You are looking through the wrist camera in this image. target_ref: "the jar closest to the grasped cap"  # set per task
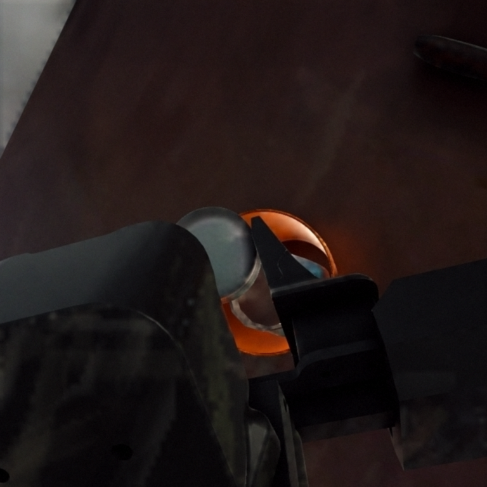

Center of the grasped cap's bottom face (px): (216, 258)
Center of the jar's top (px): (262, 292)
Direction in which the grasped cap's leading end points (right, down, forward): [0.19, 0.26, 0.95]
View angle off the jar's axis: 16°
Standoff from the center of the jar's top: 13 mm
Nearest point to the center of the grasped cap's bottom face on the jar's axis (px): (254, 293)
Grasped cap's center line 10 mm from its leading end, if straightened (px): (207, 257)
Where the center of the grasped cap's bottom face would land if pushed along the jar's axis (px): (226, 260)
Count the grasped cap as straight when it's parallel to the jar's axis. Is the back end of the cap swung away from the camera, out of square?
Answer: No
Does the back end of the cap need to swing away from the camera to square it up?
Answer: Yes
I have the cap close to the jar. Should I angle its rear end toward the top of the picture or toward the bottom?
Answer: Bottom
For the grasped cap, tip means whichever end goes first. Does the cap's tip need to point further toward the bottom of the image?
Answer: No
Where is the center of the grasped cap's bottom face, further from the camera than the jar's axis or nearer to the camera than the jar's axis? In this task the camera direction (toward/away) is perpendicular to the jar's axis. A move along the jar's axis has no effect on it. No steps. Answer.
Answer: Further
